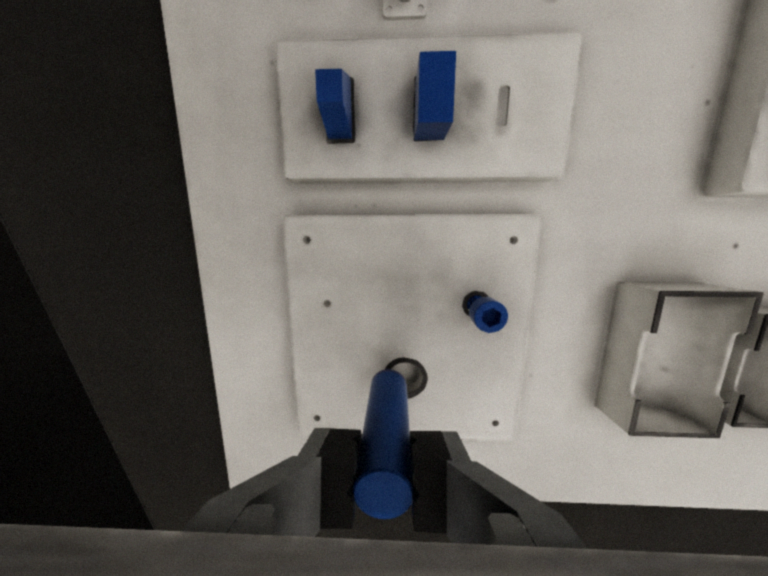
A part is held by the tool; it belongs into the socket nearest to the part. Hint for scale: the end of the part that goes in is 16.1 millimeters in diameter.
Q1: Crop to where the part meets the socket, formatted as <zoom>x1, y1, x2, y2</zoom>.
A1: <zoom>250, 270, 500, 520</zoom>
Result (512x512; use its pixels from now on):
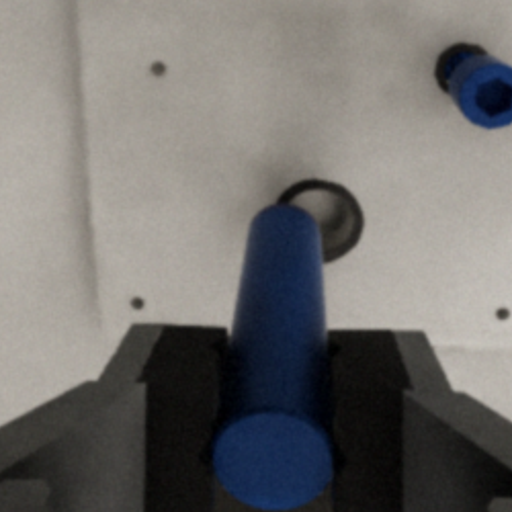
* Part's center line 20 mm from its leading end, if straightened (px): (281, 298)

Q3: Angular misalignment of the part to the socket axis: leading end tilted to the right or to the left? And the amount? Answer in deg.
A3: 0°

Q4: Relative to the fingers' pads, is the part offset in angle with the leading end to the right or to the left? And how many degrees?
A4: Right, 1°
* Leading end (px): (284, 235)

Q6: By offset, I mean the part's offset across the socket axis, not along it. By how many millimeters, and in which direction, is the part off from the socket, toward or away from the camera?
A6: 2.7 mm toward the camera
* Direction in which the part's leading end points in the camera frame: [0.05, -0.19, 0.98]

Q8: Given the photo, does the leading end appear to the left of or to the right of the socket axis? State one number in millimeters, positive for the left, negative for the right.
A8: 7.7

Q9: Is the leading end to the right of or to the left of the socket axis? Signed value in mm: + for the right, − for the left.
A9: -7.7
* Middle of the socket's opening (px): (317, 222)
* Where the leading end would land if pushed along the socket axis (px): (285, 212)
